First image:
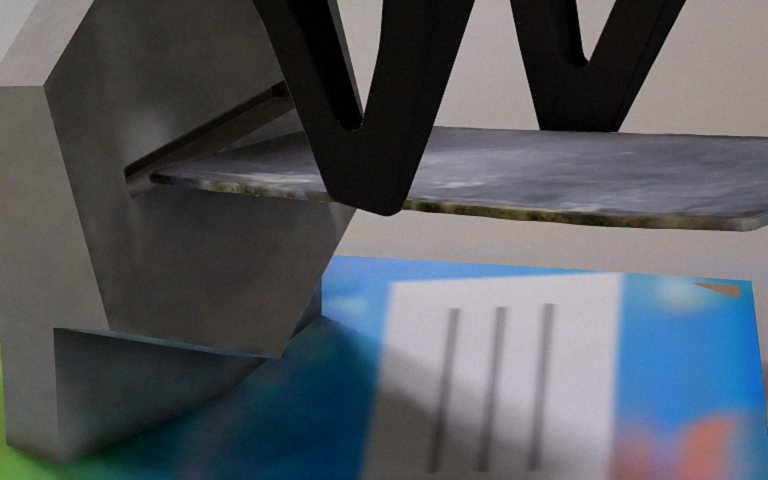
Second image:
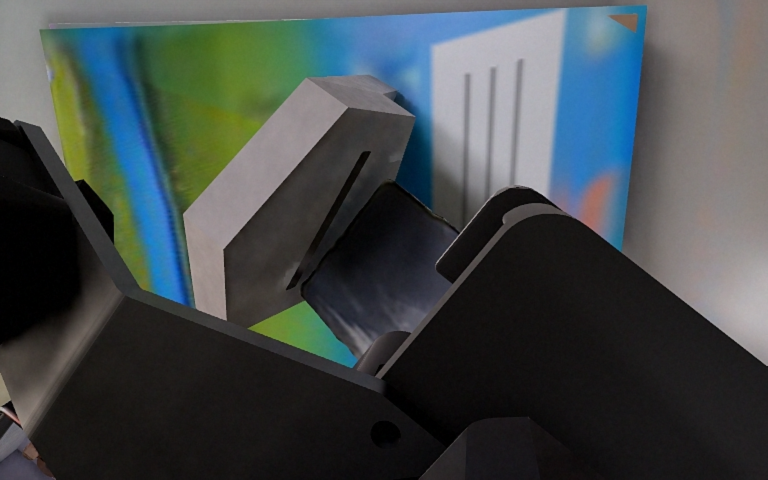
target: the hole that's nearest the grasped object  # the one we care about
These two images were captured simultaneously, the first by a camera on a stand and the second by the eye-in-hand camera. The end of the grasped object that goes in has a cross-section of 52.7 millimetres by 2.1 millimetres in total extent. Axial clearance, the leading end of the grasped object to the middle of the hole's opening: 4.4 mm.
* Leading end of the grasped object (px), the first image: (239, 151)
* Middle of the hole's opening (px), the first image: (223, 130)
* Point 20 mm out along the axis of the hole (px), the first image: (301, 129)
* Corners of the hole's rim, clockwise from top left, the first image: (122, 167), (309, 65), (317, 96), (131, 200)
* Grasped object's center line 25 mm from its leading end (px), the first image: (333, 156)
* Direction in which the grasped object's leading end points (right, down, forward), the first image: [-0.73, -0.06, 0.68]
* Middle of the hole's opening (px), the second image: (326, 224)
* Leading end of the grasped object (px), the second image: (339, 234)
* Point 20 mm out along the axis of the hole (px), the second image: (371, 260)
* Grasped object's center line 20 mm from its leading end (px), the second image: (382, 274)
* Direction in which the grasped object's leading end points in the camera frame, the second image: [-0.73, -0.65, 0.21]
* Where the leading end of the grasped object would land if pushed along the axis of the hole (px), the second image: (329, 227)
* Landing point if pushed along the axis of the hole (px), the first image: (222, 151)
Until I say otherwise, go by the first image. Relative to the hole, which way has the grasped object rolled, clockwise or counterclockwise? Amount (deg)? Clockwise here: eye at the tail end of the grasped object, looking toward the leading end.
Clockwise, 9 degrees
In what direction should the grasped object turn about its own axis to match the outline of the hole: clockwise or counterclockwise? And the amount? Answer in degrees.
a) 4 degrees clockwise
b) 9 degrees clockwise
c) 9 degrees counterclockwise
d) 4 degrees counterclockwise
c
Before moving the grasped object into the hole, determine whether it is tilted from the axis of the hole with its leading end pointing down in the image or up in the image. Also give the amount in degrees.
Up, 2 degrees
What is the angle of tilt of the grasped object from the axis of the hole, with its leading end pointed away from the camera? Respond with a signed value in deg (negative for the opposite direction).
4
